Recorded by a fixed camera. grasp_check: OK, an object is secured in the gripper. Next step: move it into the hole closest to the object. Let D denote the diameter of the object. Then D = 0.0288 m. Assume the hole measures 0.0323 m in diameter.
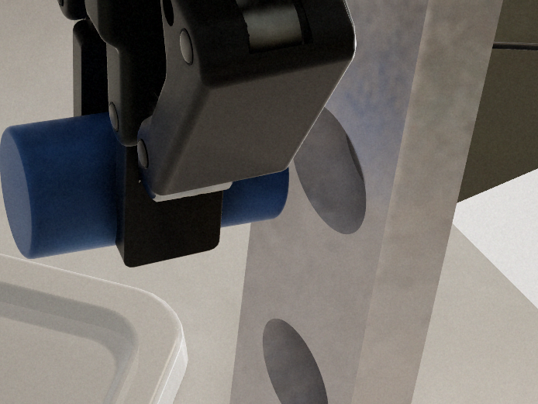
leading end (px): (267, 154)
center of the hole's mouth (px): (327, 168)
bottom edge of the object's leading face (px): (278, 218)
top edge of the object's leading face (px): (255, 91)
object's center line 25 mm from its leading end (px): (160, 171)
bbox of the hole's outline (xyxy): [290, 101, 366, 234]
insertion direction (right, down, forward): [0.85, -0.32, 0.42]
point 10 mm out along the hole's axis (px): (290, 181)
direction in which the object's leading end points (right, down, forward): [0.93, -0.16, 0.33]

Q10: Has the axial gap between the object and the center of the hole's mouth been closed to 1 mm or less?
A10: no
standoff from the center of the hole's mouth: 17 mm
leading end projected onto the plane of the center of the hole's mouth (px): (332, 131)

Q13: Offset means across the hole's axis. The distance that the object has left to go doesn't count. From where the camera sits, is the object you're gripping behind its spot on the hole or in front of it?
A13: In front

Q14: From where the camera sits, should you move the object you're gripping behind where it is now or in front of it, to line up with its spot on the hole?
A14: Behind

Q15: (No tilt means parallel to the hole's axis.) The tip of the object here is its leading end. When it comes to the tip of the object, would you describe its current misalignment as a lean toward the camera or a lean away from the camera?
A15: Toward

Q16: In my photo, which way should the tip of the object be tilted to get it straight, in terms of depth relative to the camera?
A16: Away from the camera

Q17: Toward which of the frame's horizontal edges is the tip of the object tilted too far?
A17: Toward the bottom edge

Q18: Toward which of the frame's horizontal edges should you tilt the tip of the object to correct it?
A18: Toward the top edge

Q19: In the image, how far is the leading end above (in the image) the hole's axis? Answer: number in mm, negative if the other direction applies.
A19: 8
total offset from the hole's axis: 12 mm
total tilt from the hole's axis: 11 degrees
